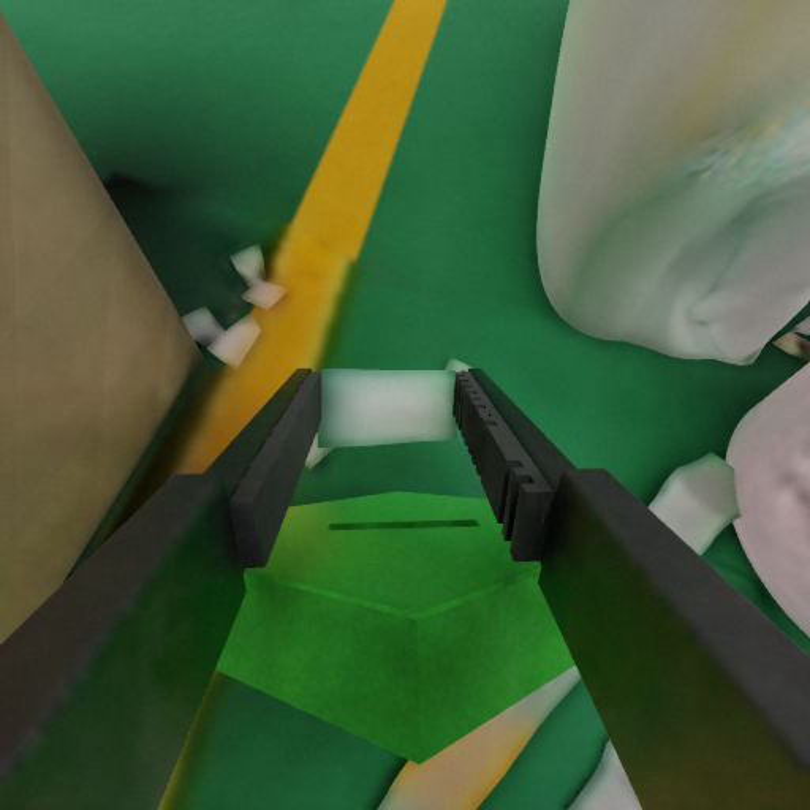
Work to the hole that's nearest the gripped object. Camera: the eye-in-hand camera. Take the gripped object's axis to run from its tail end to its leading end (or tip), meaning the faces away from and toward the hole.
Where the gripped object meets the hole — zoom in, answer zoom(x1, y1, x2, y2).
zoom(210, 330, 500, 620)
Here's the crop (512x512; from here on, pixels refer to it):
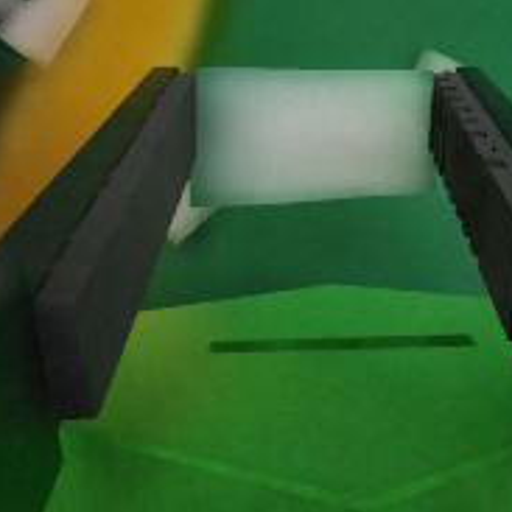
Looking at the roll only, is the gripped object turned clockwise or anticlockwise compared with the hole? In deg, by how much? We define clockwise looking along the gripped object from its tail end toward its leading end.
9° anticlockwise
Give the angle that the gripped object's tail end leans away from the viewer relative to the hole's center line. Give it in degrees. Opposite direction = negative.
1
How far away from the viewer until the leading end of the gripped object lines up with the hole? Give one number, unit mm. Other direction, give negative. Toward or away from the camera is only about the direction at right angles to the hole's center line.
2.0
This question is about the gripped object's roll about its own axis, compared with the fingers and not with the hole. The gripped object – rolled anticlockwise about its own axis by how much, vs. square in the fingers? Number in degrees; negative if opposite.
9
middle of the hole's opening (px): (342, 343)
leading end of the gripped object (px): (316, 203)
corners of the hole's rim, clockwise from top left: (211, 340), (468, 334), (478, 346), (204, 353)
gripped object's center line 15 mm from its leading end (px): (314, 105)
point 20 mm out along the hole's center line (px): (340, 214)
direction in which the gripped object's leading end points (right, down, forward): [0.02, 1.00, -0.06]
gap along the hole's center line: 21.9 mm
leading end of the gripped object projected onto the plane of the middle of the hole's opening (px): (318, 348)
